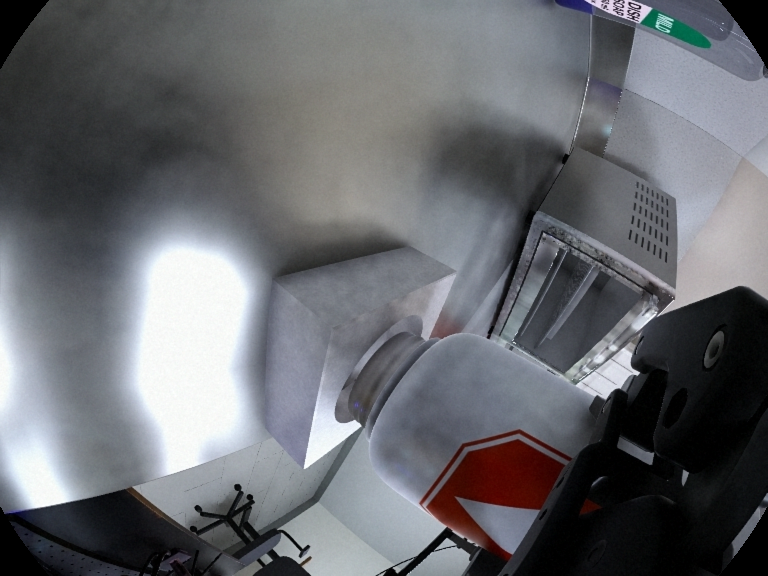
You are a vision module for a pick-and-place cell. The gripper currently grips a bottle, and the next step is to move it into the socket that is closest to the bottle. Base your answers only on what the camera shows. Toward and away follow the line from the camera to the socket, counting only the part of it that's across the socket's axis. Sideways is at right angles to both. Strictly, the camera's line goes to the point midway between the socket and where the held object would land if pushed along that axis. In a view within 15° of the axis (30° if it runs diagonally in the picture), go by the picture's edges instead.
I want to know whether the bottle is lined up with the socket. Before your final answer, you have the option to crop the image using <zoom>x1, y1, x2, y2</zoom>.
<zoom>290, 226, 640, 576</zoom>
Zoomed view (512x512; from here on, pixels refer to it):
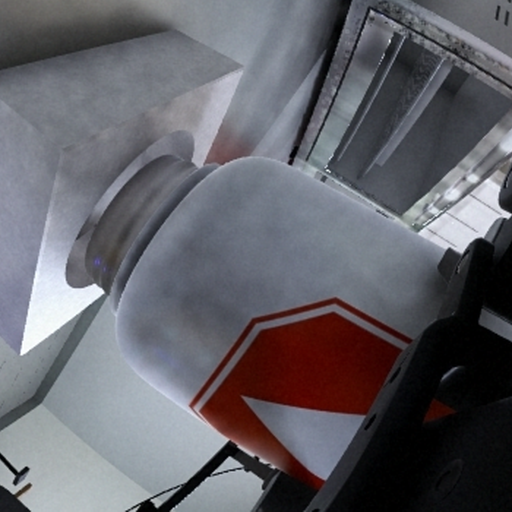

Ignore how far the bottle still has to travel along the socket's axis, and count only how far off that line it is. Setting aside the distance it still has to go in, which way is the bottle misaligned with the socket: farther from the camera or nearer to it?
Nearer

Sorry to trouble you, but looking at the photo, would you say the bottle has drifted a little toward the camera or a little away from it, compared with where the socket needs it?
toward

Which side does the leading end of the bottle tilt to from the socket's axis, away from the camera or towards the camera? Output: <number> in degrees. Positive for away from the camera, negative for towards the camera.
3.7

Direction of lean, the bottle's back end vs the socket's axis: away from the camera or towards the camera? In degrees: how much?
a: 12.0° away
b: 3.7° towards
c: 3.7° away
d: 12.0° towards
b

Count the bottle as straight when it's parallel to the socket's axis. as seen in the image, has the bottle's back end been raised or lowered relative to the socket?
it's been raised.

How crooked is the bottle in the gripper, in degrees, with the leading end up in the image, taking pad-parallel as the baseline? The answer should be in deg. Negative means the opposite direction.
0.1

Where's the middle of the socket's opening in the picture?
(135, 213)

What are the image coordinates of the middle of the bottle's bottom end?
(136, 218)

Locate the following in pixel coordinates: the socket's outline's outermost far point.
(154, 228)

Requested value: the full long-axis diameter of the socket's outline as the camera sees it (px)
195

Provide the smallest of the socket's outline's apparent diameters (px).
61

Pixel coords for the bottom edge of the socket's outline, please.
(75, 288)

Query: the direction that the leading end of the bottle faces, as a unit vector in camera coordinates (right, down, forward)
[-0.77, -0.42, 0.49]

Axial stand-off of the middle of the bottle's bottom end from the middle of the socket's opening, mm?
3.7 mm

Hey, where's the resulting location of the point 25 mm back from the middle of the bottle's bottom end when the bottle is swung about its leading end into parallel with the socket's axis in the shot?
(188, 257)

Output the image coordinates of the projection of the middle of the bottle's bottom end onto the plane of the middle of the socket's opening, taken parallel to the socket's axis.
(128, 213)
